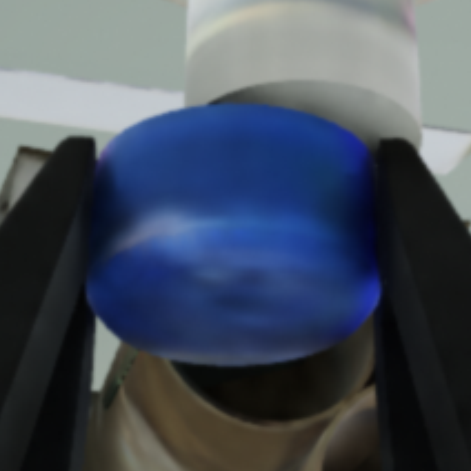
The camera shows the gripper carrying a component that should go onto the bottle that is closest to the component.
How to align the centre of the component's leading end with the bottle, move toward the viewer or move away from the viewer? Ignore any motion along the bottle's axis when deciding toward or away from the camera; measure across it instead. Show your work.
Leading end at (237, 175), bottle at (302, 143)
Gap along the axis ≈ 2.1 mm
Pushed straight on, it lands at (237, 157)
Its miss has a component of 14.1 px away from the viewer
Scale that way ≈ 4.89 px/mm
Offset = 14.1 / 4.89 = 2.9 mm
Answer: toward
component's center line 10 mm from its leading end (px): (235, 265)
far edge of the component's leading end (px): (238, 238)
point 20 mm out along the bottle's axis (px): (303, 328)
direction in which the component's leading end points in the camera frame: [-0.04, -0.82, 0.57]
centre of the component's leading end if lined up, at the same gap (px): (302, 161)
